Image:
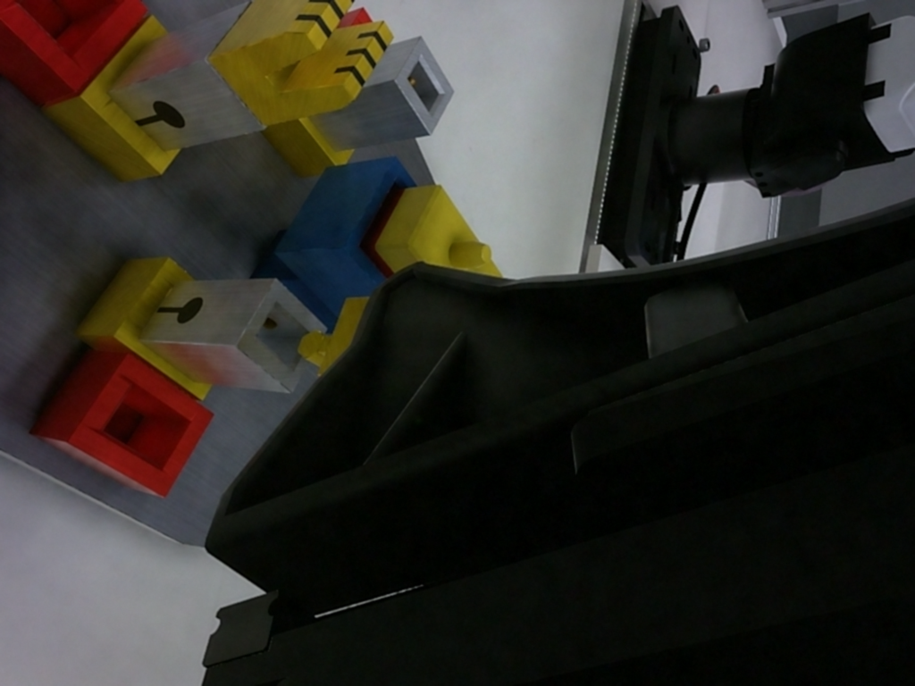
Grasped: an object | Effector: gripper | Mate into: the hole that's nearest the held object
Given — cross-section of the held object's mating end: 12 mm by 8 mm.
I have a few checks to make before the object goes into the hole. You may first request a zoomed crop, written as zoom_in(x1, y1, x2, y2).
zoom_in(240, 250, 400, 410)
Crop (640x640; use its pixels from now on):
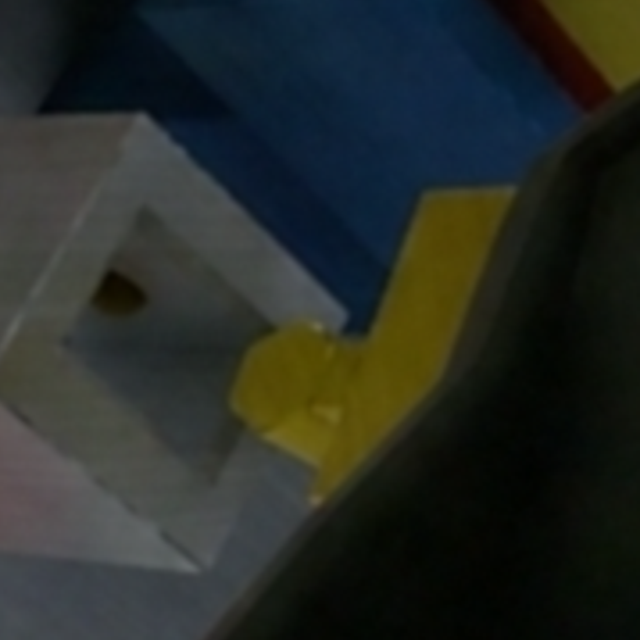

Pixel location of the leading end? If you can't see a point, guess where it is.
(306, 411)

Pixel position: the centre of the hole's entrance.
(177, 346)

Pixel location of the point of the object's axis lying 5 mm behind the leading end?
(352, 412)

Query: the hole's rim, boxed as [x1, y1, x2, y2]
[62, 212, 284, 477]

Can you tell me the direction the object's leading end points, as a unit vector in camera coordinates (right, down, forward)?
[-0.73, -0.01, 0.68]

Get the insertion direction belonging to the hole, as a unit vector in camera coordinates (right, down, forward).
[-0.80, -0.03, 0.59]

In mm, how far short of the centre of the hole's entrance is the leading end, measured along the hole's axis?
3 mm

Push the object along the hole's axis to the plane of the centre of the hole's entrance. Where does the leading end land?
(272, 409)

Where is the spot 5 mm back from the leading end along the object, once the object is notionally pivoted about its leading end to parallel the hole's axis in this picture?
(359, 414)

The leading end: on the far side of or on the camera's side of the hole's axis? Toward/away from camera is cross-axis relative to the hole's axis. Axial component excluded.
Far side

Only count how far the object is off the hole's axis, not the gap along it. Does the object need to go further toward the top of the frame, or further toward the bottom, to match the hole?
Further toward the top

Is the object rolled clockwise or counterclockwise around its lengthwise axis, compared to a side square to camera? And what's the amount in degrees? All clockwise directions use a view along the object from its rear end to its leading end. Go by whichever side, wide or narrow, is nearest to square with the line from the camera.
22° clockwise

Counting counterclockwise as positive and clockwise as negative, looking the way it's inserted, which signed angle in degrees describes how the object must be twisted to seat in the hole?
-11°

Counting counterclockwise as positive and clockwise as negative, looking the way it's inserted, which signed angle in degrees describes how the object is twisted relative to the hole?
11°

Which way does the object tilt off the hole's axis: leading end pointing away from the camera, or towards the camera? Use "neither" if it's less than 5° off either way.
Away
